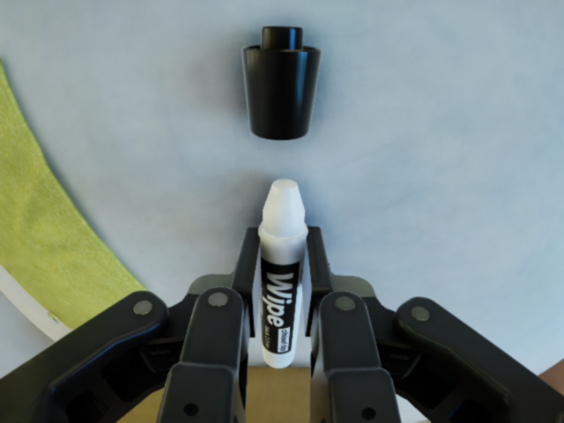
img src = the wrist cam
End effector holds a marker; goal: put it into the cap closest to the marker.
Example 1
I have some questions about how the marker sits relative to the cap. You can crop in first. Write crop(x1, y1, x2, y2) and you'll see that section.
crop(220, 40, 460, 280)
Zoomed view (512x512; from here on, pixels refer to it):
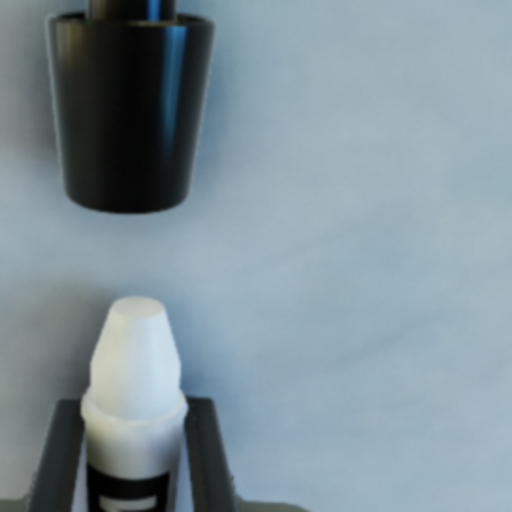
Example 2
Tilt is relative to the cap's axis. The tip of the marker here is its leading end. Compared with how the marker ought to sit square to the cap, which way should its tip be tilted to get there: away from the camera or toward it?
Toward it
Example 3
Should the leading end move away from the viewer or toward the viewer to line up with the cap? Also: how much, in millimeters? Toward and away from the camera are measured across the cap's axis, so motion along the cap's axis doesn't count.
toward, 3 mm
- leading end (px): (137,306)
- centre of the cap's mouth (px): (126,189)
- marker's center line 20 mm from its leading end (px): (134,414)
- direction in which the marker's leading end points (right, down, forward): [0.03, -0.87, -0.50]
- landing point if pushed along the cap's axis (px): (143,181)
